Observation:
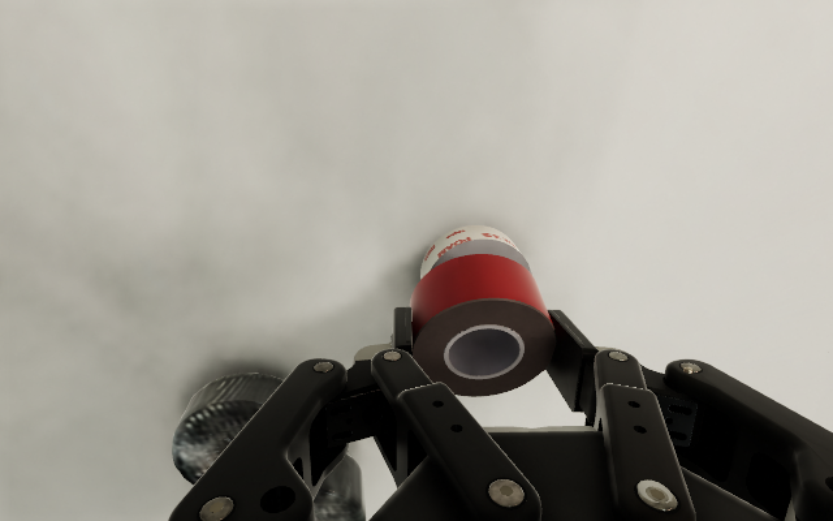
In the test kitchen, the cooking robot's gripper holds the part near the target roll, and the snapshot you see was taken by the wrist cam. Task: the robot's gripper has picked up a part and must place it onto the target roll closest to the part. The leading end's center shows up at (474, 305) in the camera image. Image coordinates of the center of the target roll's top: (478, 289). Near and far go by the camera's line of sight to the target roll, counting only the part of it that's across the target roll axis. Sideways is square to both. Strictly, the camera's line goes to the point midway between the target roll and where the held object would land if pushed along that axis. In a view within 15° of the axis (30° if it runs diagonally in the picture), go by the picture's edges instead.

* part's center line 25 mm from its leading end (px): (484, 352)
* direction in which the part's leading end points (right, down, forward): [-0.04, -0.60, 0.80]
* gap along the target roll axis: 6.1 mm
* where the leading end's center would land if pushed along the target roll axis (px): (471, 298)
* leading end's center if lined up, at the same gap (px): (482, 297)
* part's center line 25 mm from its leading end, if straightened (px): (489, 341)
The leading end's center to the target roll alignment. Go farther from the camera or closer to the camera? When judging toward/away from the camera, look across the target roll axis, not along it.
closer
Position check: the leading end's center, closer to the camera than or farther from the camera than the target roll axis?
farther
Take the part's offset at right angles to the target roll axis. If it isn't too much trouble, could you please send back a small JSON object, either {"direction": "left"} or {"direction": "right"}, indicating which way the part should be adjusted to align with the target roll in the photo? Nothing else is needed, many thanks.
{"direction": "right"}
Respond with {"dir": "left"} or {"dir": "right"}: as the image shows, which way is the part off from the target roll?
{"dir": "left"}
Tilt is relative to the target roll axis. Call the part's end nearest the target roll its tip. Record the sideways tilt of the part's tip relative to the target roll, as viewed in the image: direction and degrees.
Right, 8°
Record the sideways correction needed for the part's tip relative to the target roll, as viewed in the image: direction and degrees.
Left, 8°
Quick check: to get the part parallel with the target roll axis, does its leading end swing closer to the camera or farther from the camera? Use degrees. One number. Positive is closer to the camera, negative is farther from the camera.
-10
